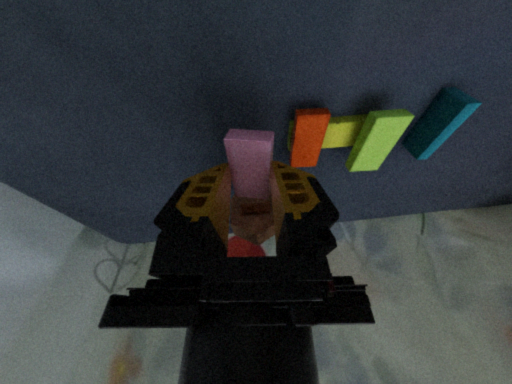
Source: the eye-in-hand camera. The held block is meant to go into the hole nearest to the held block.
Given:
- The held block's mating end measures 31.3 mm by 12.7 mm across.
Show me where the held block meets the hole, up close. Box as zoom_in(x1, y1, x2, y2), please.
zoom_in(200, 90, 330, 220)
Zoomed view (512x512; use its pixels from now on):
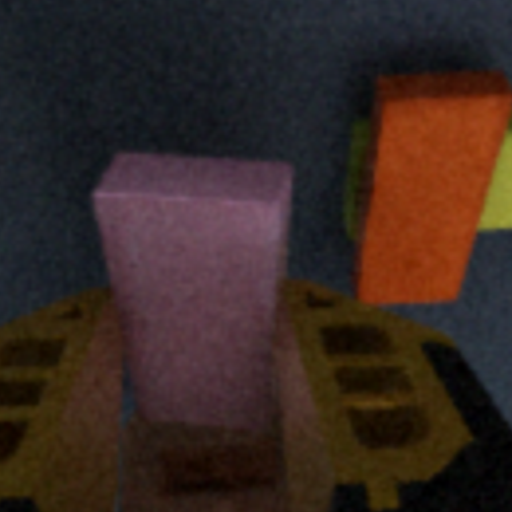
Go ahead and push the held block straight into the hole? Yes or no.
No. Roll the held block 12 degrees anticlockwise, as seen from its tail end. Then guide it straight in.
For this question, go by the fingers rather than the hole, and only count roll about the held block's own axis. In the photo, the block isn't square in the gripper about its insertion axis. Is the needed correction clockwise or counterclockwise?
Counterclockwise
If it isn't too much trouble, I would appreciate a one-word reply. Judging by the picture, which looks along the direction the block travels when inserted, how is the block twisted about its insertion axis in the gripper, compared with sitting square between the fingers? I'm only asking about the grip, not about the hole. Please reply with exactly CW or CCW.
CW
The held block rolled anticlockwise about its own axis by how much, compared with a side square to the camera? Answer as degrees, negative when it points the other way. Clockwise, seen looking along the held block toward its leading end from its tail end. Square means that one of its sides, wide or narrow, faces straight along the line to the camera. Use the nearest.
-12
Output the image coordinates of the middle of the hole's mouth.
(217, 468)
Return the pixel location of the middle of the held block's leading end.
(209, 407)
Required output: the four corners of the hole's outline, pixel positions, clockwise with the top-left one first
(156, 450), (275, 441), (281, 486), (156, 496)
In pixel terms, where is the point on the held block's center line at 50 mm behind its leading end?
(198, 236)
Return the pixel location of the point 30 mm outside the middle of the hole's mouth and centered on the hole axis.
(209, 400)
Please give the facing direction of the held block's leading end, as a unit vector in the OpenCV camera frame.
[0.03, 0.61, 0.79]
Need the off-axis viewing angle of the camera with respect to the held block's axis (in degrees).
37 degrees
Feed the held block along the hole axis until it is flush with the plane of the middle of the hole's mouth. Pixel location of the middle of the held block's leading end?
(216, 467)
